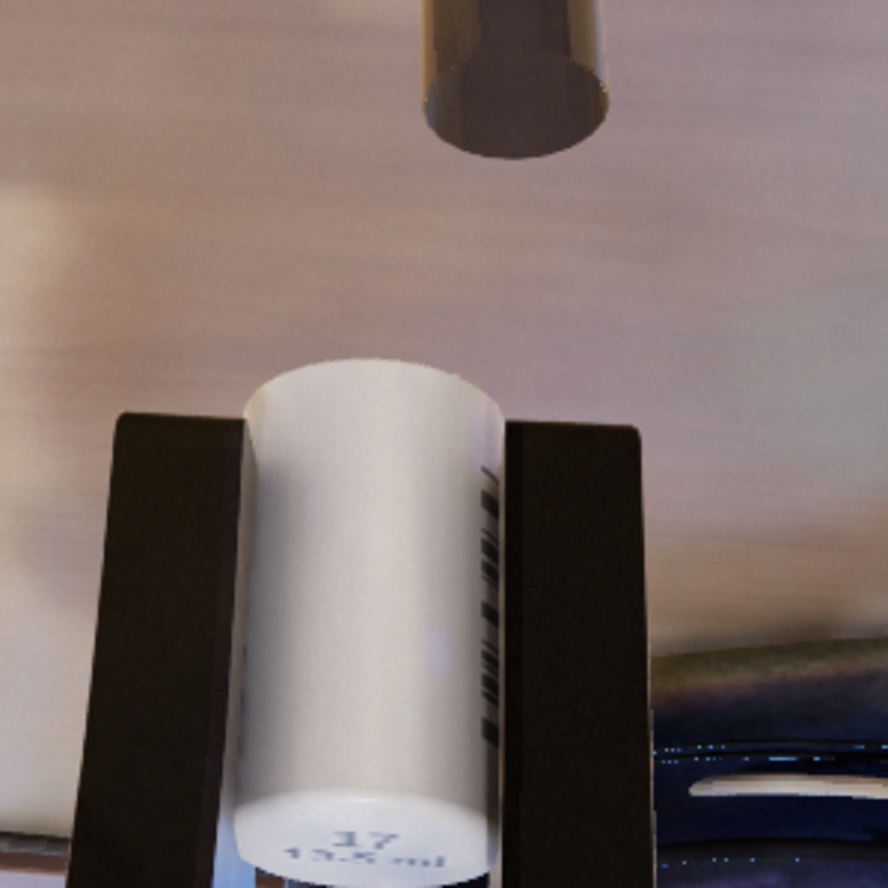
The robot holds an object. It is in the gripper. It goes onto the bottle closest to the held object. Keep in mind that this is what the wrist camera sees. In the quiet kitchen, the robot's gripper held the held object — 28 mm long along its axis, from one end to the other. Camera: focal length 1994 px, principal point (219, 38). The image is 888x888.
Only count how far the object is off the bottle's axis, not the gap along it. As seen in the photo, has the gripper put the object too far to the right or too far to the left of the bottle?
It has put it too far to the left.

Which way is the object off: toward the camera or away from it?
Away from the camera, 5 mm.

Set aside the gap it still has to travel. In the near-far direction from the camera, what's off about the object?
It's too far from the camera.
